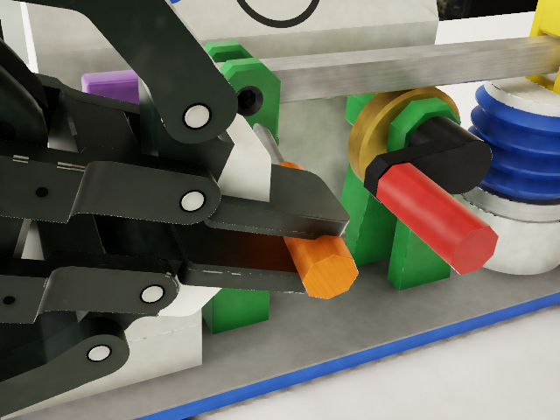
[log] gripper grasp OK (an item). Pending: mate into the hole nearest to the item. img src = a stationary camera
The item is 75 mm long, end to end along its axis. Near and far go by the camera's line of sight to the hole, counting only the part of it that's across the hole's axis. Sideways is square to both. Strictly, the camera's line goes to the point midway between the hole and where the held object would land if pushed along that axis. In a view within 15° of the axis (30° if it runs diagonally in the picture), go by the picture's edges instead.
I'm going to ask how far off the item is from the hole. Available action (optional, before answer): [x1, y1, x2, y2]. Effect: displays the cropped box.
[220, 70, 340, 190]
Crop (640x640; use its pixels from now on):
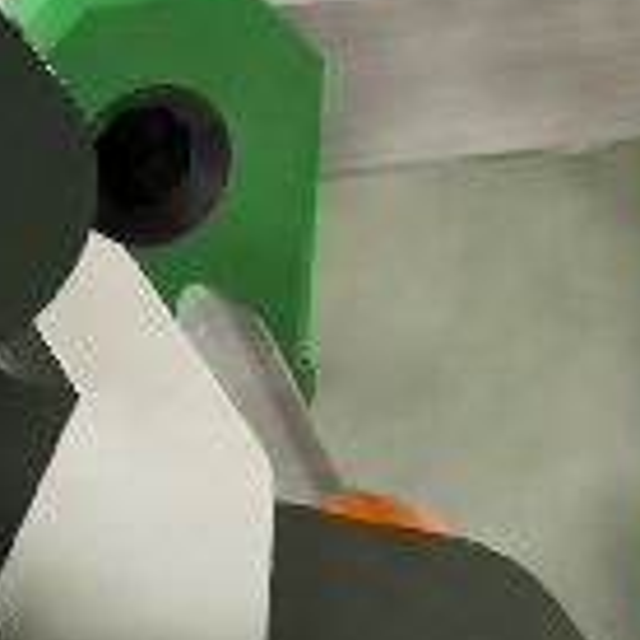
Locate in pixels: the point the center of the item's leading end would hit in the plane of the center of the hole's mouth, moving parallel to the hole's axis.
(164, 267)
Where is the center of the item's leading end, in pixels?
(199, 304)
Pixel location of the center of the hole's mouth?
(151, 167)
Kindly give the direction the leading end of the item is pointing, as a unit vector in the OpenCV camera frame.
[-0.26, -0.57, 0.78]
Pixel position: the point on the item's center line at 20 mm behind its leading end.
(281, 472)
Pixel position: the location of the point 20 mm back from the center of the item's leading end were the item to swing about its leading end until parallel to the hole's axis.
(334, 448)
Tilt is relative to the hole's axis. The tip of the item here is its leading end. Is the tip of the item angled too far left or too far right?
Too far right
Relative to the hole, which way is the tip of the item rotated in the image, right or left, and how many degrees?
Right, 9 degrees
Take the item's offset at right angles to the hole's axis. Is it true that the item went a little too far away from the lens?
Yes
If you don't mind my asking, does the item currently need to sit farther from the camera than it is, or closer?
closer
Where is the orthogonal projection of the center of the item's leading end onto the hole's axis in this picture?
(186, 202)
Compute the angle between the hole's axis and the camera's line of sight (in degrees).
32 degrees
